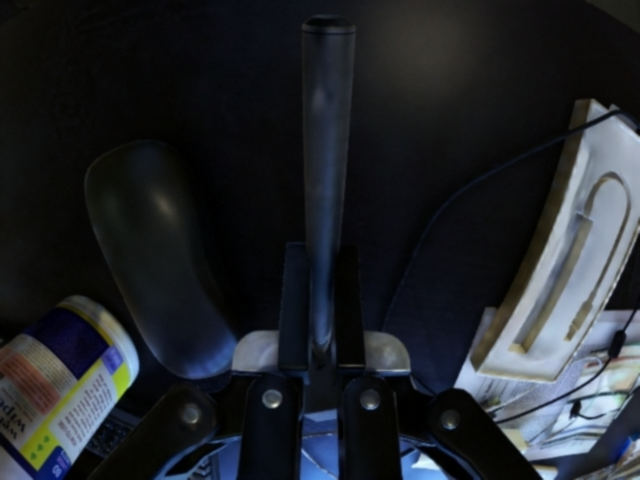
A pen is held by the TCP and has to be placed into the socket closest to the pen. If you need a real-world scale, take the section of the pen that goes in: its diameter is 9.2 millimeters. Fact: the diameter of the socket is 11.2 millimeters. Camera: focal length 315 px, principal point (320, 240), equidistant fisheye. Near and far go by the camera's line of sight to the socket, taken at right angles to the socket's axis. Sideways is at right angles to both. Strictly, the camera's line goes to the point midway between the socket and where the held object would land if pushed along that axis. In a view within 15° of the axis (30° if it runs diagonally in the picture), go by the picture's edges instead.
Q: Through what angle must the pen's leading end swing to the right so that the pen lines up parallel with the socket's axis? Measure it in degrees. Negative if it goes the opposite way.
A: 11

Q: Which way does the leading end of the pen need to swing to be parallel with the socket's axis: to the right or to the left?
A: Right

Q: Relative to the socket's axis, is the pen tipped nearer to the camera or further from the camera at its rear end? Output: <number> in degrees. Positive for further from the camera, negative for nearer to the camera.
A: 0

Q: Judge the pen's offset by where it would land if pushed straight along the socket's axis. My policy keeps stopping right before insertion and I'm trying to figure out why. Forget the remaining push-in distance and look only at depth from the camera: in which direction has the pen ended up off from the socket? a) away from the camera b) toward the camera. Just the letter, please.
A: a

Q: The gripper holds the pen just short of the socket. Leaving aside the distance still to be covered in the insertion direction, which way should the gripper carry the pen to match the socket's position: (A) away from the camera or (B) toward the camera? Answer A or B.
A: B
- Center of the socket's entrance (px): (315, 359)
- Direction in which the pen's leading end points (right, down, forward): [-0.01, 0.68, 0.74]
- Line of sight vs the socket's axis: 18 degrees
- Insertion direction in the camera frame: [0.15, 0.60, 0.79]
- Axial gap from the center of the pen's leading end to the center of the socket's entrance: 2.8 mm
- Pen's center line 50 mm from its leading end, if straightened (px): (297, 310)
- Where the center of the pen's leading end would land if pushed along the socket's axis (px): (320, 354)
